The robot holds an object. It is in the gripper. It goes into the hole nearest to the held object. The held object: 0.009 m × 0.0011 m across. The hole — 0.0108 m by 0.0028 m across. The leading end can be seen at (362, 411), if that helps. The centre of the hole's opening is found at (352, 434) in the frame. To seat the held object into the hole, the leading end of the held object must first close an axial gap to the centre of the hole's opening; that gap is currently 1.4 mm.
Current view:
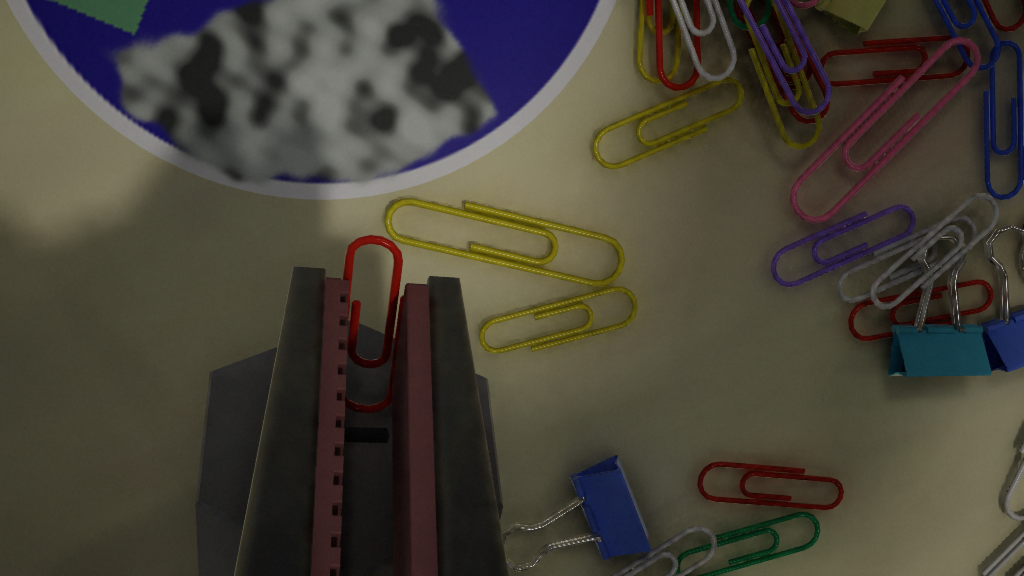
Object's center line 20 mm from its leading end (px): (373, 313)
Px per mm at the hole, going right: 7.0
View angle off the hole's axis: 40 deg
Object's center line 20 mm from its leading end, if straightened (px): (371, 312)
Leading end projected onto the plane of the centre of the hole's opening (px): (361, 417)
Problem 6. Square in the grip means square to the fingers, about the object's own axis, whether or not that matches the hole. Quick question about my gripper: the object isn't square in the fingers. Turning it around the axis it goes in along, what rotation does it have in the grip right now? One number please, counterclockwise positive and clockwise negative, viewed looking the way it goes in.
-6°
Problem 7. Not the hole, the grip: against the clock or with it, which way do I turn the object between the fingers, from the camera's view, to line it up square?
against
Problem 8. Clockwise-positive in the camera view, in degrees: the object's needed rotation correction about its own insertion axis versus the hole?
-7°
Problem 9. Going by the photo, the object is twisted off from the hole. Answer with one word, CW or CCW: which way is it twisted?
CW
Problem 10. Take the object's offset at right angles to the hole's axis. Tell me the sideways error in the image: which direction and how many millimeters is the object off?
Right, 1.1 mm
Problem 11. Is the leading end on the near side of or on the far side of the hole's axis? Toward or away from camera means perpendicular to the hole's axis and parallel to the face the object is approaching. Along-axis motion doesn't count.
Far side
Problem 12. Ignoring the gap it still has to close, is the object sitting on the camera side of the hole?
No
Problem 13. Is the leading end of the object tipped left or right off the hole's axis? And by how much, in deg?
1 deg left
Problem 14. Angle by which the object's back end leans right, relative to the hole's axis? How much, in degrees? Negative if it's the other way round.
1
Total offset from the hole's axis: 3.6 mm
